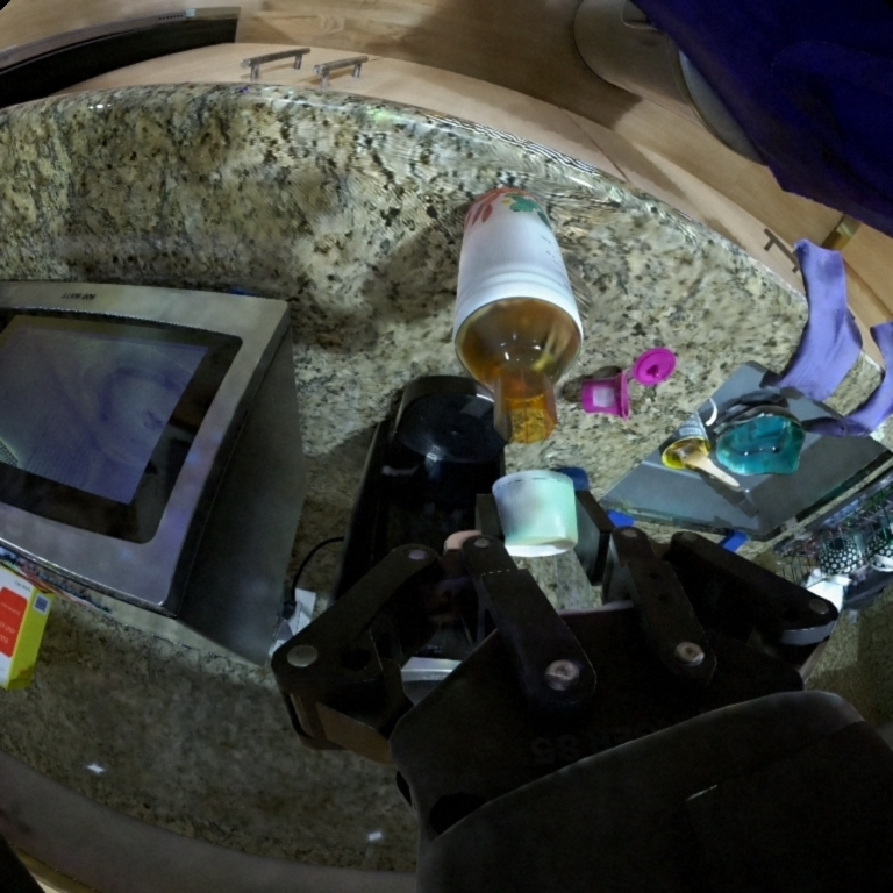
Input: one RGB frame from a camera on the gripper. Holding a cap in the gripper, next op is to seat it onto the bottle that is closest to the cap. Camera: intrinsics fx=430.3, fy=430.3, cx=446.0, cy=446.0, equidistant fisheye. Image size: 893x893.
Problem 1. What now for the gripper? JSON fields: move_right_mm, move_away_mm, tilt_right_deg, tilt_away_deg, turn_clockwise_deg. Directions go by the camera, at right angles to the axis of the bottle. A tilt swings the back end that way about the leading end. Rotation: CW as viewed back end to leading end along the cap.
{"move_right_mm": -1.5, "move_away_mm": -3.8, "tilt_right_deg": 0, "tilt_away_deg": -8, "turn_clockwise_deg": 0}
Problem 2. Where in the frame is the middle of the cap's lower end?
x=532, y=486
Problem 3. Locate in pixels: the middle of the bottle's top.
x=525, y=425
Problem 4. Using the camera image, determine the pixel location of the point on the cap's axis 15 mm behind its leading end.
x=534, y=523
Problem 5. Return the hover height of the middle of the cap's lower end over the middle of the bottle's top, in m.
0.0275 m
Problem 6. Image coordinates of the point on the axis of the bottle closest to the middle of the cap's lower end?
x=528, y=481
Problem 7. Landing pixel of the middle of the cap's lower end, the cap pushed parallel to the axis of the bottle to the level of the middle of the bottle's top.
x=529, y=430
